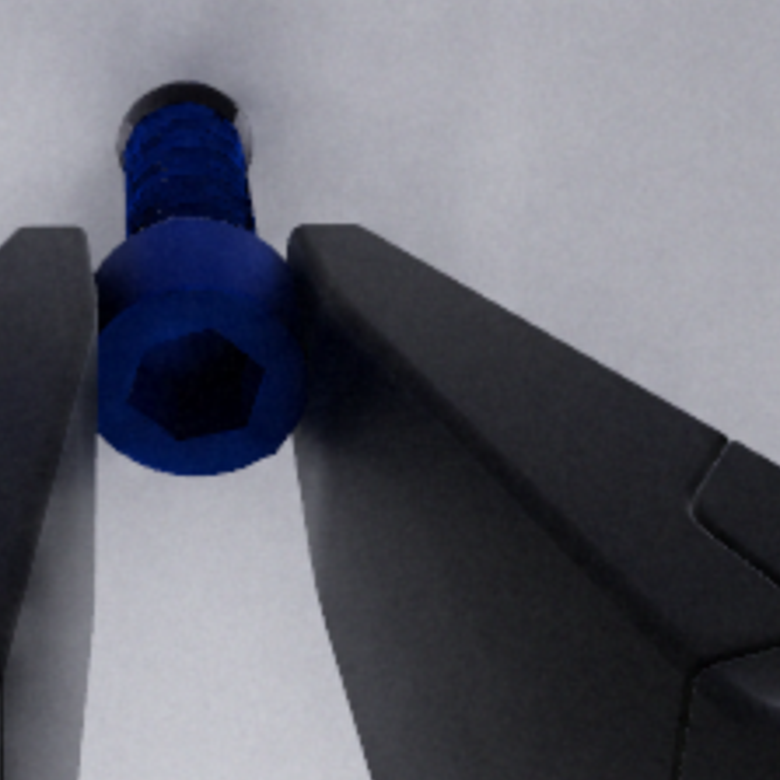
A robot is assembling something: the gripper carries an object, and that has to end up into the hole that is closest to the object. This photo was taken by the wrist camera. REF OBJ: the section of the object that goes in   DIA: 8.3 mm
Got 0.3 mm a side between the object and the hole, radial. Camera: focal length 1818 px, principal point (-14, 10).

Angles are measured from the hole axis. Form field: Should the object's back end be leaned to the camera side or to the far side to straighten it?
The back end should be leaned 10° to the camera side.
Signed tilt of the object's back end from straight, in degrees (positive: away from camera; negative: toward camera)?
+10°
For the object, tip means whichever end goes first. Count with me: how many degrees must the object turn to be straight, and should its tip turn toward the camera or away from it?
10 degrees, away from the camera.
